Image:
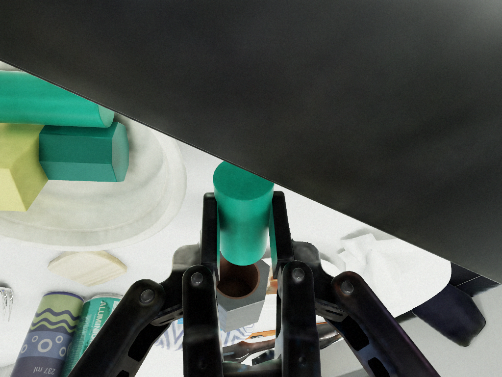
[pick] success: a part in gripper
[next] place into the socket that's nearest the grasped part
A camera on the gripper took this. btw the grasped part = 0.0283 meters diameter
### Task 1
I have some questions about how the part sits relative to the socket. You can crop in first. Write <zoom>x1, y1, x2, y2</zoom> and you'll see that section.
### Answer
<zoom>140, 110, 360, 330</zoom>
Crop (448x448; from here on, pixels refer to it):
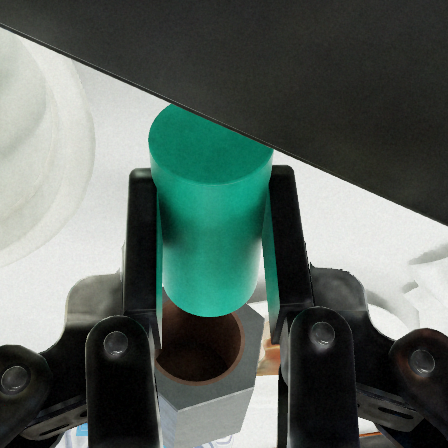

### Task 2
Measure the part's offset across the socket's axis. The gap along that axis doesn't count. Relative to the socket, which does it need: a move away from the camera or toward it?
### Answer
toward

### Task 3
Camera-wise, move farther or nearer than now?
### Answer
Nearer

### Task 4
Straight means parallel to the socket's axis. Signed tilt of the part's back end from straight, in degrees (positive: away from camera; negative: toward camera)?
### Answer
-2.1°

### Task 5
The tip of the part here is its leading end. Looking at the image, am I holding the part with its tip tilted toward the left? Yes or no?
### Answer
No

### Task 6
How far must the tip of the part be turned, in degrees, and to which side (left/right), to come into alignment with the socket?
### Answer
4.0 degrees, left
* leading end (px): (209, 273)
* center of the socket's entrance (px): (195, 337)
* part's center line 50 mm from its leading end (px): (211, 163)
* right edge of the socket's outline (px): (240, 343)
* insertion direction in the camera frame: [-0.10, 0.67, 0.73]
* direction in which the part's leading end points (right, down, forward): [-0.03, 0.65, 0.76]
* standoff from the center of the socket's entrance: 36 mm
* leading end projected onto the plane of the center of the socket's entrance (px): (201, 331)
